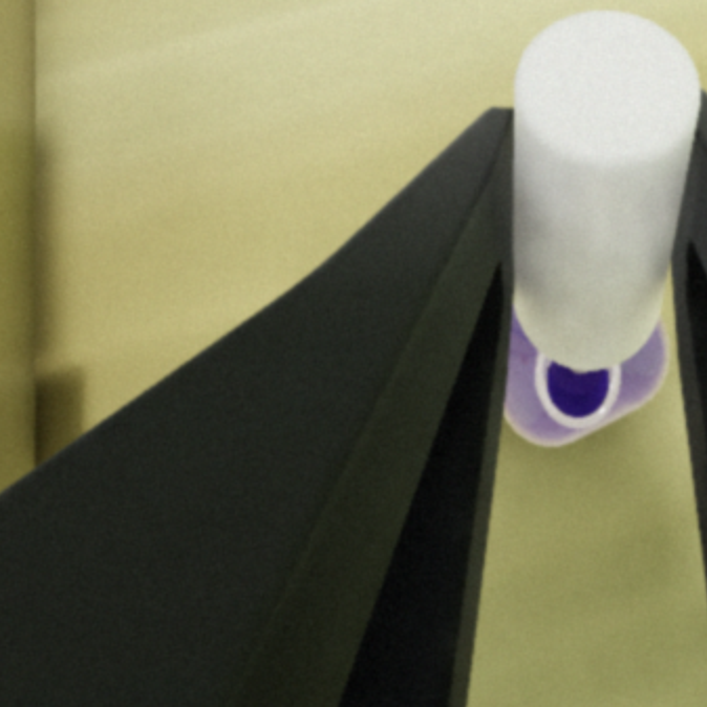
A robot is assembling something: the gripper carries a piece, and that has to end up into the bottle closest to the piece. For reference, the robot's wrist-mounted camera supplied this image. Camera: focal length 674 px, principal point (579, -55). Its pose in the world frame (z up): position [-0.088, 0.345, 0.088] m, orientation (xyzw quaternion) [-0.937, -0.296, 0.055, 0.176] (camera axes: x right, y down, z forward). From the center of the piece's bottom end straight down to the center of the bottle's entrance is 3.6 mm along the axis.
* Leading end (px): (580, 361)
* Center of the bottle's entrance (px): (577, 380)
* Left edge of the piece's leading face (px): (566, 360)
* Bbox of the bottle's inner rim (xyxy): [547, 345, 608, 416]
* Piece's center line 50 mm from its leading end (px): (596, 194)
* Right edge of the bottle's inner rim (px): (608, 380)
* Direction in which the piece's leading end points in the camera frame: [-0.03, 0.73, 0.68]
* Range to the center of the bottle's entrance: 11.8 cm
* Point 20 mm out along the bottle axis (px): (577, 420)
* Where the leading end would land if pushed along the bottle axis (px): (580, 355)
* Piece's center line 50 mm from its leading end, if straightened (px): (582, 502)

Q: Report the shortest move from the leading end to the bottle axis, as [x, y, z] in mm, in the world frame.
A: [1.6, -2.8, 0.0]

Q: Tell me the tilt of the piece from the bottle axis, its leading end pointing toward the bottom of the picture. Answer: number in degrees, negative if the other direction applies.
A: 26

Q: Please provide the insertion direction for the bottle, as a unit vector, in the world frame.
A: [0.00, 0.00, -1.00]

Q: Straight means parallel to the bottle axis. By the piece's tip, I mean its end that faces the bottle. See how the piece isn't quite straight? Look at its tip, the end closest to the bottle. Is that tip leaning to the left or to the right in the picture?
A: Left

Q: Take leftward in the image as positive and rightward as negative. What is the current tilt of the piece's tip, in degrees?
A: 2°

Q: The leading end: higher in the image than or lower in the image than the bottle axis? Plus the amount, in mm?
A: Higher, 3.2 mm

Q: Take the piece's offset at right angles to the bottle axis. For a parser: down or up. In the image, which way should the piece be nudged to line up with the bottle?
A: down

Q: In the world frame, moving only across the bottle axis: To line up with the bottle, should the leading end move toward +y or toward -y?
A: -y
